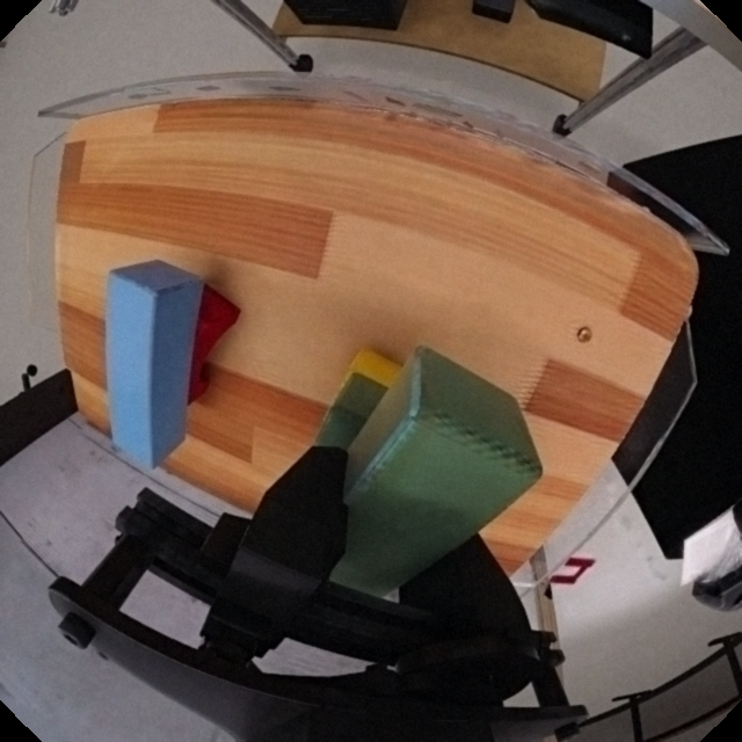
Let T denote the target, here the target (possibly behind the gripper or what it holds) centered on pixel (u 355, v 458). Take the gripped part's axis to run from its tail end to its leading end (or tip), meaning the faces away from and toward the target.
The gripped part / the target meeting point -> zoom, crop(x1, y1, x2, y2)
crop(240, 320, 570, 650)
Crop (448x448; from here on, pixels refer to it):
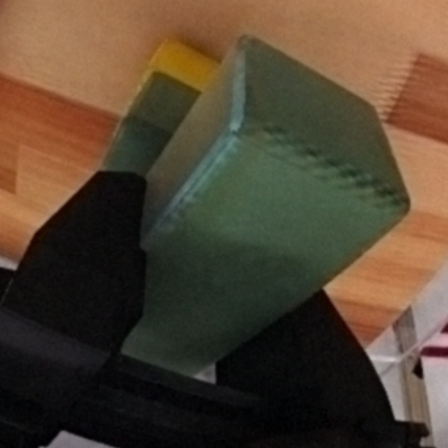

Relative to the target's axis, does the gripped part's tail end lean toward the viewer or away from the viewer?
away

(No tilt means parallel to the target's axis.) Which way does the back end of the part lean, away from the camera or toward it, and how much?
Away from the camera, 3.1 degrees.

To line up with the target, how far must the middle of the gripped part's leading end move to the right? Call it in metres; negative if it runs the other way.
-0.0109

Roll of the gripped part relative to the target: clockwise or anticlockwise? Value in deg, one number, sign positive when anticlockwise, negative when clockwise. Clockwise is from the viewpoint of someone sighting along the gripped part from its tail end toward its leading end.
-7.5

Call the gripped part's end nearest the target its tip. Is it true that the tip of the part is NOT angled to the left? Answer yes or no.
no

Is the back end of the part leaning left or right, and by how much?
Right, 4.5°
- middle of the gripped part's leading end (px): [196, 216]
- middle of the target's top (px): [156, 187]
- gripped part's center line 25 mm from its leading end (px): [183, 308]
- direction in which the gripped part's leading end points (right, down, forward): [0.13, -0.45, 0.88]
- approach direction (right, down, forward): [0.19, -0.39, 0.90]
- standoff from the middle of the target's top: 0.0079 m
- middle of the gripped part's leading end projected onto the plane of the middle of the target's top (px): [201, 194]
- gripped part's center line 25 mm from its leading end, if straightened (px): [174, 301]
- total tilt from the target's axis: 5.4 degrees
